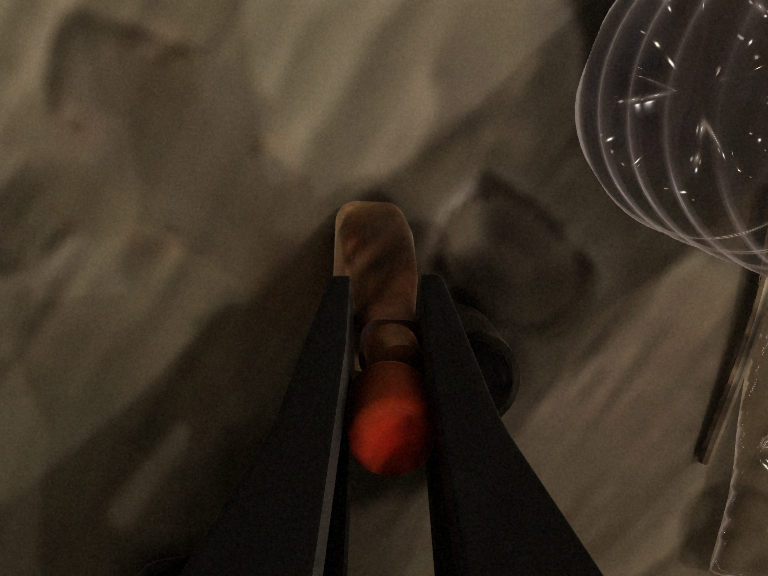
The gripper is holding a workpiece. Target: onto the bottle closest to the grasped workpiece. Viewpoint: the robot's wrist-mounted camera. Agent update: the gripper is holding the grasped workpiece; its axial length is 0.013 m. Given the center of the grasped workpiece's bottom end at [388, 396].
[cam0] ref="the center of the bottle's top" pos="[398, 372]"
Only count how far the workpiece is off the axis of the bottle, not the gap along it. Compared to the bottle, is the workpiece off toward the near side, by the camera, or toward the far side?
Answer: Toward the far side, 1.9 mm.
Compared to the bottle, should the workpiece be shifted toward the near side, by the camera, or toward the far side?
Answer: Toward the near side, 1.9 mm.
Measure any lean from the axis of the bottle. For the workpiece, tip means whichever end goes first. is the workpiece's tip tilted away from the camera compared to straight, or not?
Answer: yes
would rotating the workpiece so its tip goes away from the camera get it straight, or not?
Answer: no
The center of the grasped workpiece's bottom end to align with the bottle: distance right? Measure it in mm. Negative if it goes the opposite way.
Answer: 2.5
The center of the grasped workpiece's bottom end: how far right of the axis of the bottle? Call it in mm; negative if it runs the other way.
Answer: -2.5
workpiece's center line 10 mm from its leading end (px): [391, 428]
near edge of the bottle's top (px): [390, 345]
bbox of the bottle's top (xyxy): [368, 344, 427, 399]
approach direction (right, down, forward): [-0.12, -0.30, 0.95]
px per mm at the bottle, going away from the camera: 5.8
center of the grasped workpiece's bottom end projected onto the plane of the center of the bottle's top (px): [386, 387]
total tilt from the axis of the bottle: 5.5 degrees
